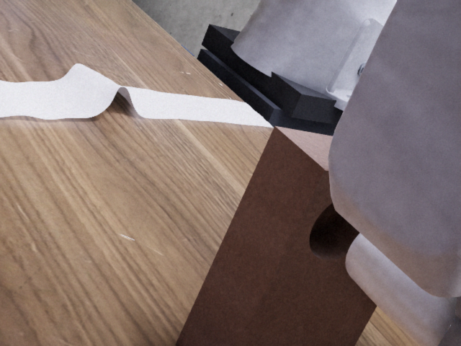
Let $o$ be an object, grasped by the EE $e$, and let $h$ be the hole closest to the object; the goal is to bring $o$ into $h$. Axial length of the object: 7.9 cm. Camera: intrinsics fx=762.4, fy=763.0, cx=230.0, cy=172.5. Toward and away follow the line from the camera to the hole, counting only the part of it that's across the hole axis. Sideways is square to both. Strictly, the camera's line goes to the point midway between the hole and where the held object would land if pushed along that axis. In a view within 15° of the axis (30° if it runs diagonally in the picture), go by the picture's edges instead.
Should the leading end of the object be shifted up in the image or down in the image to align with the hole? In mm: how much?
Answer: down, 3.1 mm
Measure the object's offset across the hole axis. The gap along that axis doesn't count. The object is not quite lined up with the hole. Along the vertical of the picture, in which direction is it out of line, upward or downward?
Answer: Upward
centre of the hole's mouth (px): (344, 227)
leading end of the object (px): (378, 246)
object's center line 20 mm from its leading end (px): (416, 281)
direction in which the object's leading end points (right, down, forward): [-0.49, -0.52, 0.70]
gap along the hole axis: 17.7 mm
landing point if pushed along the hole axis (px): (348, 219)
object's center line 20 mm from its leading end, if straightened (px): (416, 281)
